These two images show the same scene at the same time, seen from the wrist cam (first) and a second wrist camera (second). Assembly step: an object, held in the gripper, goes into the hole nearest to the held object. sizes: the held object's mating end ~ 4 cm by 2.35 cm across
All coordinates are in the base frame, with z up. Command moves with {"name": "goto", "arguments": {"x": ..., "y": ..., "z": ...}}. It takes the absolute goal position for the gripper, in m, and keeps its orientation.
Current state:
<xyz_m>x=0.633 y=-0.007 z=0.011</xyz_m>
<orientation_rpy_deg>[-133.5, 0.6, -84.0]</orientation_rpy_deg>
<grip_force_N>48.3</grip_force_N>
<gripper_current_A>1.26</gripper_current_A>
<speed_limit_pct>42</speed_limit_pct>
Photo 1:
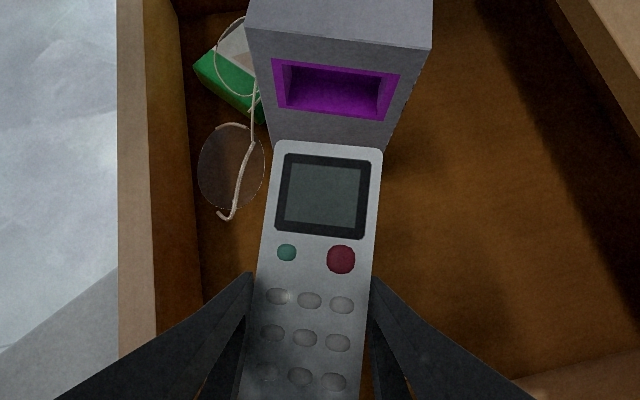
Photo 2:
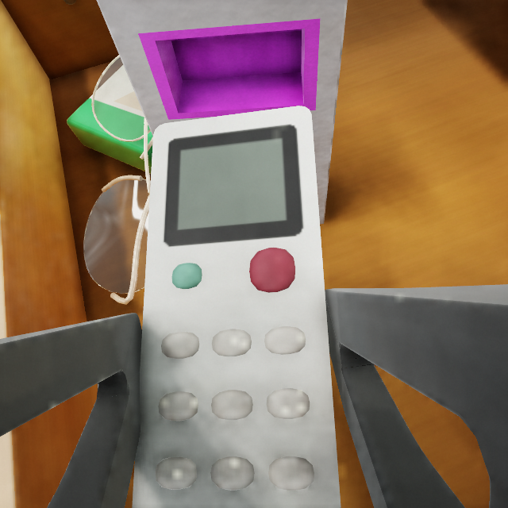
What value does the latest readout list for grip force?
48.3 N
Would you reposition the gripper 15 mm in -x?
{"name": "goto", "arguments": {"x": 0.618, "y": -0.007, "z": 0.011}}
